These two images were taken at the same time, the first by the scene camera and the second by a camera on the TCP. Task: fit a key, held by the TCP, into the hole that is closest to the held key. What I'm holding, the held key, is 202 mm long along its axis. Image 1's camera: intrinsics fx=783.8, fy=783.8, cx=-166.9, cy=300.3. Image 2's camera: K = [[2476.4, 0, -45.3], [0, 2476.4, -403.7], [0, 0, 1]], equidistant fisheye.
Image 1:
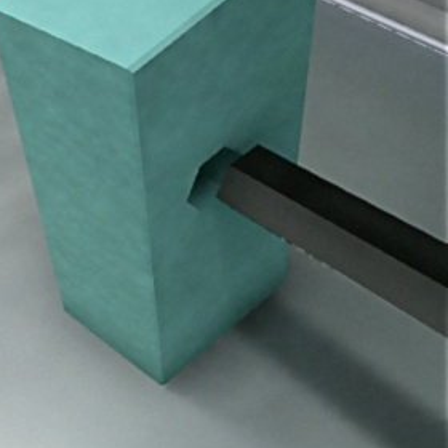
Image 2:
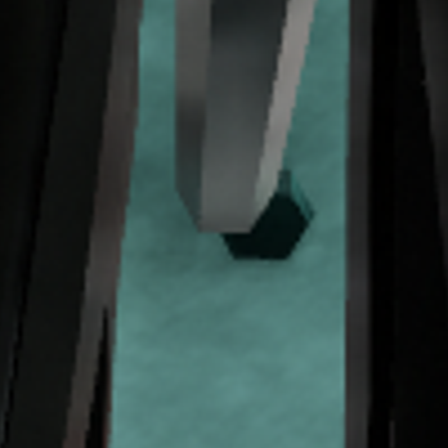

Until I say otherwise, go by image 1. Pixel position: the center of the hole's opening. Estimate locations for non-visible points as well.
(214, 178)
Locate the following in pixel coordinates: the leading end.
(243, 176)
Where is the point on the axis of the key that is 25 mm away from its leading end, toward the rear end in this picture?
(435, 285)
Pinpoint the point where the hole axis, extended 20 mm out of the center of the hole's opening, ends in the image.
(366, 257)
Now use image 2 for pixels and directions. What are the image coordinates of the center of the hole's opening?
(262, 213)
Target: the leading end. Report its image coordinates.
(225, 190)
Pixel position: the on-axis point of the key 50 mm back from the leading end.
(237, 66)
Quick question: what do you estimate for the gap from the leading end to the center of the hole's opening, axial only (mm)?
1.4 mm
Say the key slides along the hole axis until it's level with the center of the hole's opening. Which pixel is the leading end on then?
(225, 193)
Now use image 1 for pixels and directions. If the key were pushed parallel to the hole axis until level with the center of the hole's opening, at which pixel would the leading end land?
(233, 171)
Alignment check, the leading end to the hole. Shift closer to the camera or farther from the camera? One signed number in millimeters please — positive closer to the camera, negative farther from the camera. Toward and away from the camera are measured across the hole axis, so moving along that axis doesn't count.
3.4
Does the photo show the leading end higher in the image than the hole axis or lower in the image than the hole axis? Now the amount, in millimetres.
Higher, 1.7 mm
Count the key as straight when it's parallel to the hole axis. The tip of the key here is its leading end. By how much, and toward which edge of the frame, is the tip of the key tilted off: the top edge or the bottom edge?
2.4° toward the top edge
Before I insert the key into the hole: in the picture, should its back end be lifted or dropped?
Lifted
